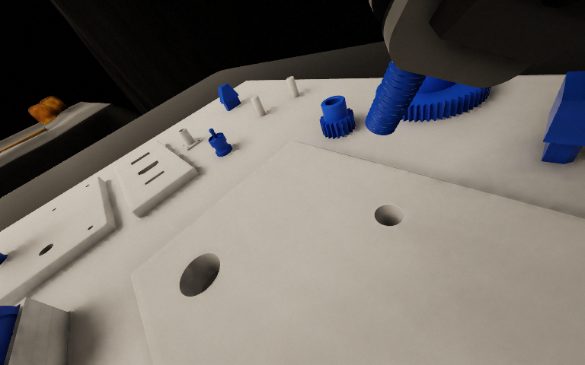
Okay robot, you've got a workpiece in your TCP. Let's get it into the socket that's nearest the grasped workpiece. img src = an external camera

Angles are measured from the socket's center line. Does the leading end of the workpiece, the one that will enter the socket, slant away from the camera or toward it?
away
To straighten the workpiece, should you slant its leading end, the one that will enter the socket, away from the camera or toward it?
toward
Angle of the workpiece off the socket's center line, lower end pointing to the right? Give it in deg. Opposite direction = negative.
-25.3
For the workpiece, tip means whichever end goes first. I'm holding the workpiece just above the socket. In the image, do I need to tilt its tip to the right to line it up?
Yes
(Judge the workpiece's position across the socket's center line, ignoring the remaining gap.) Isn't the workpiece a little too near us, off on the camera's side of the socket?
No
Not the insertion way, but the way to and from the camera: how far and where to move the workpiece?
4.3 mm closer to the camera
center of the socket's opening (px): (388, 214)
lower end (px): (379, 125)
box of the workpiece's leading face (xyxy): [364, 115, 395, 135]
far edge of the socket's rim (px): (387, 204)
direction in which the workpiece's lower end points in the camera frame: [-0.07, 0.57, 0.82]
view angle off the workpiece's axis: 54.4 degrees
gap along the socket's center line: 32.8 mm
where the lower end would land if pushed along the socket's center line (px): (387, 205)
